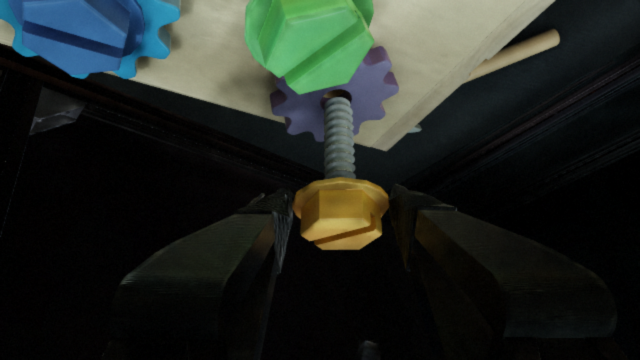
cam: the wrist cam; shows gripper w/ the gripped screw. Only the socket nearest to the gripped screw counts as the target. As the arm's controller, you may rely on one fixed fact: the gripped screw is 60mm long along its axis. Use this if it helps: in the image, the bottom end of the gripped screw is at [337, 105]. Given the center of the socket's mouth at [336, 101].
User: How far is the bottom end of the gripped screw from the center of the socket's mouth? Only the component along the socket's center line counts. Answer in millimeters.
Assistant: 2 mm

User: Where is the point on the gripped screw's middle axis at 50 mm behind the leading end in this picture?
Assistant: [339, 210]

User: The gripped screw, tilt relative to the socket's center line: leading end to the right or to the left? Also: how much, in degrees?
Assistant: Right, 10°

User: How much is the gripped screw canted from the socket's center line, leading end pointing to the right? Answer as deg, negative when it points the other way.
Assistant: 10

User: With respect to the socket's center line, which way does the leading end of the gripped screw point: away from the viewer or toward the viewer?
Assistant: Away

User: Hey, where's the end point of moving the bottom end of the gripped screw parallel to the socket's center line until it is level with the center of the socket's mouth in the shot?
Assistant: [336, 102]

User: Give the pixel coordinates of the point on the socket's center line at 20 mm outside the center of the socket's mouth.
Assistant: [346, 138]
